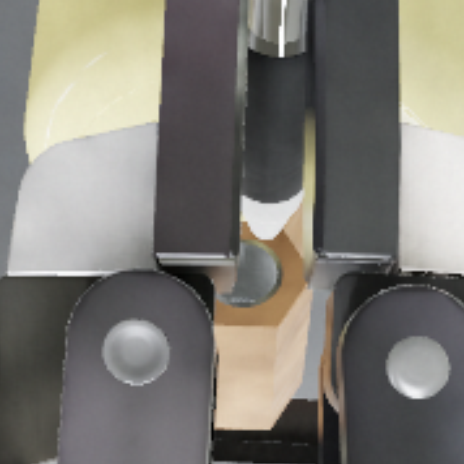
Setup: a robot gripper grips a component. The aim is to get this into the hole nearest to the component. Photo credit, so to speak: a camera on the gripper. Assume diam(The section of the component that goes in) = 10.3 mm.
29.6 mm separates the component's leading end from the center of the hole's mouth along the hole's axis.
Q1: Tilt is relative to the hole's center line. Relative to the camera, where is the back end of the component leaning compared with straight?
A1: Toward the camera
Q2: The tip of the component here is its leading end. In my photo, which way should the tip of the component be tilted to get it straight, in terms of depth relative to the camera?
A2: Toward the camera
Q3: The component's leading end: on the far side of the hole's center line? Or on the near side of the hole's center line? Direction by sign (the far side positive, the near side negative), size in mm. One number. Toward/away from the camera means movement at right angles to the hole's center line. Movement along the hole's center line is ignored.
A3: -10.0
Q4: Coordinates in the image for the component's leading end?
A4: [265, 226]
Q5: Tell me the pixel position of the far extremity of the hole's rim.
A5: [244, 243]
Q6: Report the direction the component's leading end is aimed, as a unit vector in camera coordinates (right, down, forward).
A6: [-0.02, 0.46, 0.89]
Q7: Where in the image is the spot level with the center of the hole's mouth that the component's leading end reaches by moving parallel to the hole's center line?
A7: [260, 327]
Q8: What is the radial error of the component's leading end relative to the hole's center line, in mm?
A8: 10.5 mm
